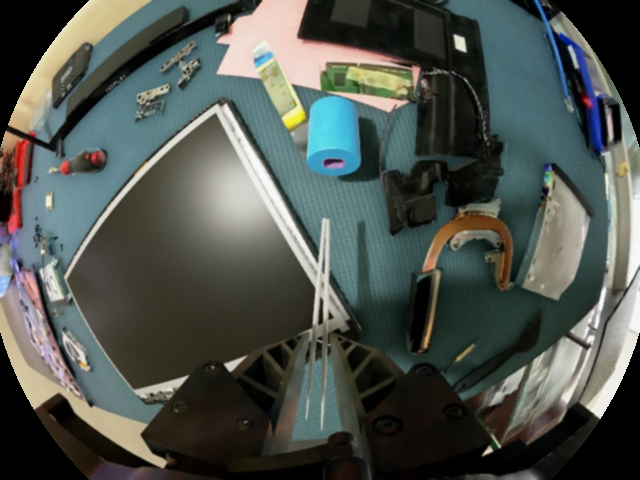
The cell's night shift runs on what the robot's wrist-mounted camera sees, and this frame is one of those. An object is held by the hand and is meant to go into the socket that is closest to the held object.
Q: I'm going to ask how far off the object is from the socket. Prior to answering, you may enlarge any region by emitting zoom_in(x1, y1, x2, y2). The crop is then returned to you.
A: zoom_in(250, 100, 430, 280)
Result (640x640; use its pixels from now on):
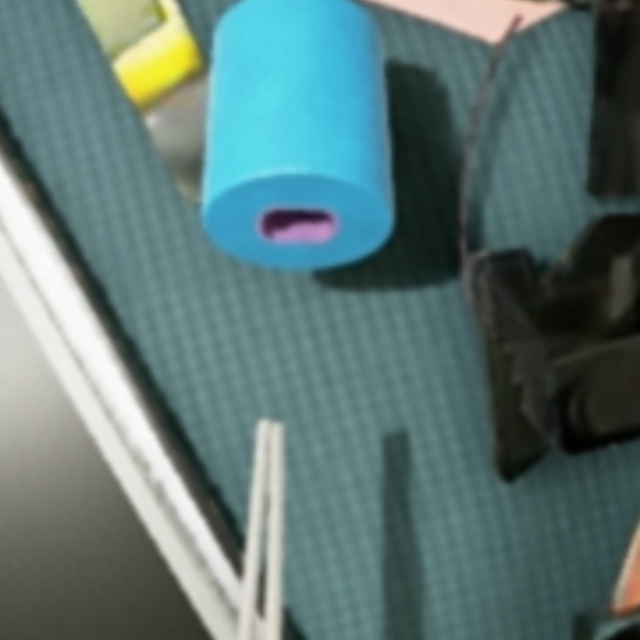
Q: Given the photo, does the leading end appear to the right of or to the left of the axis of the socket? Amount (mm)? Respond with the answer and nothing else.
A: Left, 3.4 mm
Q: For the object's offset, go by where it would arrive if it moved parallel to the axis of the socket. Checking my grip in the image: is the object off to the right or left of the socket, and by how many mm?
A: Left, 3.4 mm
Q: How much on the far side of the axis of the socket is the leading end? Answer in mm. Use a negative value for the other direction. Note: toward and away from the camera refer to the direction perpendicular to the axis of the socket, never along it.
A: +3.3
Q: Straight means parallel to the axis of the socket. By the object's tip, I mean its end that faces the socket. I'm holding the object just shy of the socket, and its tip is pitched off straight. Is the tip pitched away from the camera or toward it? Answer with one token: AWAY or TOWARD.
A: TOWARD
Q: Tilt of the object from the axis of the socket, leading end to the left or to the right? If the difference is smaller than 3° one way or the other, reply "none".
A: none
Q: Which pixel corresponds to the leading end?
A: (271,422)
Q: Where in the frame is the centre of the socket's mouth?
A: (297,225)
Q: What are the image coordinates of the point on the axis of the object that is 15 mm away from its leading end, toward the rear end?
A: (265,530)
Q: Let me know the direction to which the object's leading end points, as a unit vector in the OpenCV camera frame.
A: [0.05, -1.00, 0.08]
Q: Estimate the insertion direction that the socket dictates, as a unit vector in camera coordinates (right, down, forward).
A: [0.03, -0.98, 0.21]
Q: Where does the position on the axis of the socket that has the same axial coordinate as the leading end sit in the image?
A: (296,415)
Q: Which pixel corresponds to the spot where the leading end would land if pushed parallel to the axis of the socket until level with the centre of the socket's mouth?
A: (274,236)
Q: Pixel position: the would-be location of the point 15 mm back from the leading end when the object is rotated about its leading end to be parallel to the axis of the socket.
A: (268,528)
